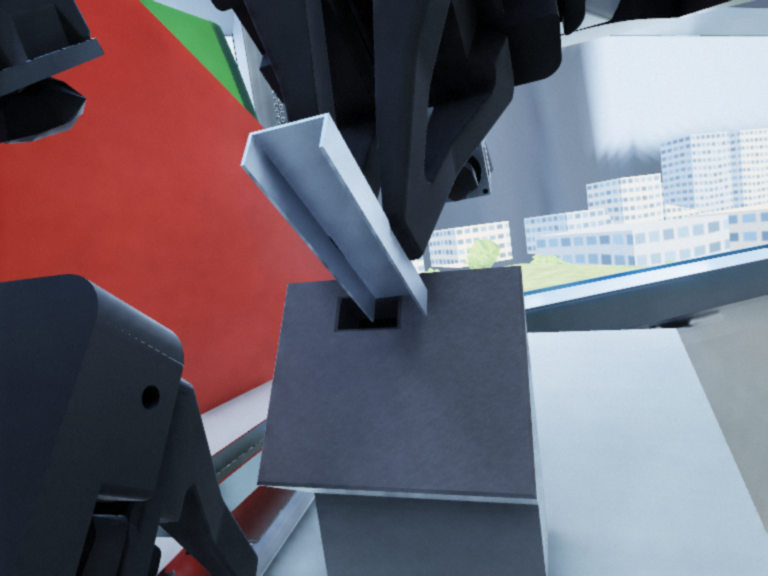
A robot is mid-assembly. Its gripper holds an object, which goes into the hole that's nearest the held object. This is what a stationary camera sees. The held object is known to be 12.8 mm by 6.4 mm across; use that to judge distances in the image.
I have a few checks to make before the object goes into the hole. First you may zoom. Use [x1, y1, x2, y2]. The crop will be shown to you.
[280, 150, 540, 410]
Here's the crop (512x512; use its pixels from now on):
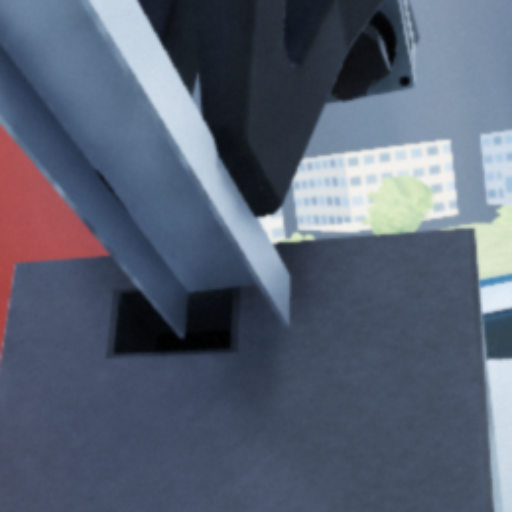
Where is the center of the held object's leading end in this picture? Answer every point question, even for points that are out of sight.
(234, 307)
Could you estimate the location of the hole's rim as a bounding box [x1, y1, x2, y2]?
[113, 285, 233, 354]
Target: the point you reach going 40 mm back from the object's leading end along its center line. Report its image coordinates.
(77, 79)
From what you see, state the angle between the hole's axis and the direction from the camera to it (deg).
29.0 deg
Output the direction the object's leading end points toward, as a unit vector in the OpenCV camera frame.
[0.34, 0.48, 0.81]
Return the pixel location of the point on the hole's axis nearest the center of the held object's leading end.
(165, 310)
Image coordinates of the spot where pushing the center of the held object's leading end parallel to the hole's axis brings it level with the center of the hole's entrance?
(241, 316)
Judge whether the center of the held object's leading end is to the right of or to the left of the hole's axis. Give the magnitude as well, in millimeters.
right, 8.3 mm
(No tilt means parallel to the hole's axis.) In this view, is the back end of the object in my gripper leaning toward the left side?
Yes
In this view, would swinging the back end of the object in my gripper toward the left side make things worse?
Yes
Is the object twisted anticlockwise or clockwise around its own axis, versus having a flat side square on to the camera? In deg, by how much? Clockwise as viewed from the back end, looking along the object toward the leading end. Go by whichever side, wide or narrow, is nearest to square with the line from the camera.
clockwise, 32.7 deg
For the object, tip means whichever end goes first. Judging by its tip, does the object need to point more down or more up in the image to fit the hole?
up
